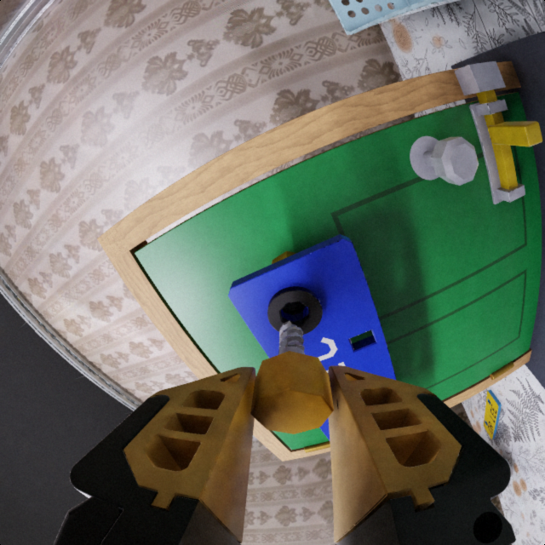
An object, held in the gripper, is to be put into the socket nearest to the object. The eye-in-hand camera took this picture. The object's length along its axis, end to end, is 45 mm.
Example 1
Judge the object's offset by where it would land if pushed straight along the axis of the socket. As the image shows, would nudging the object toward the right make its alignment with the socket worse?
No

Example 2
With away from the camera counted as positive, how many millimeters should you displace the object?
-6 mm

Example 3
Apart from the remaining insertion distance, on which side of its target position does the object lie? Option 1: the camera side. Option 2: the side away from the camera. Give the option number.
2
